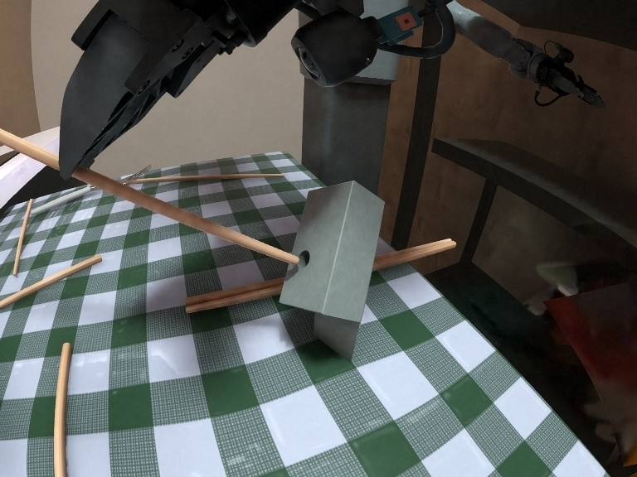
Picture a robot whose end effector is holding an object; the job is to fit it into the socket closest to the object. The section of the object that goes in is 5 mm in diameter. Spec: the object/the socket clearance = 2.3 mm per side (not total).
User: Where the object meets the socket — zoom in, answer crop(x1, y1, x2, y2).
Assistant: crop(250, 230, 350, 330)
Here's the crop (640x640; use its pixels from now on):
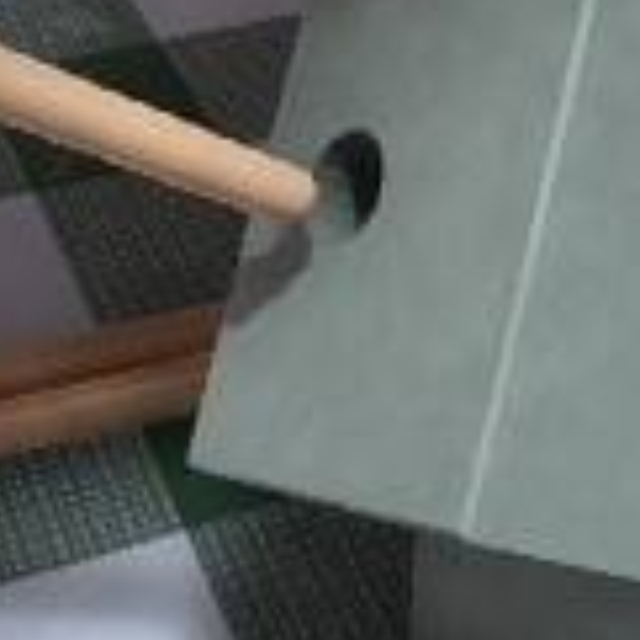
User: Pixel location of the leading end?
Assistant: (308, 202)
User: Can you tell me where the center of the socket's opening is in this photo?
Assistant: (342, 188)
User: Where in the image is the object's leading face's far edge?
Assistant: (299, 199)
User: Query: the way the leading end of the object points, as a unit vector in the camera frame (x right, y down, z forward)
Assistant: [0.85, 0.36, 0.38]
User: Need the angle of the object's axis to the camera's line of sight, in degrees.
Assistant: 69.8
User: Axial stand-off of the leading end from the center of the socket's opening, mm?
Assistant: 2 mm
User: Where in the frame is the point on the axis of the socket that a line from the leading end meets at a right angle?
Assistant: (318, 179)
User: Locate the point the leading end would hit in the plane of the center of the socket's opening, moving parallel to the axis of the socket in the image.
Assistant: (332, 211)
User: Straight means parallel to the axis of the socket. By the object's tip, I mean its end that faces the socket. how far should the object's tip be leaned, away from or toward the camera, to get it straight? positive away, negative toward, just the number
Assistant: +14.9°
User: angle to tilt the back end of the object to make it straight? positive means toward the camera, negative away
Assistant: +14.9°
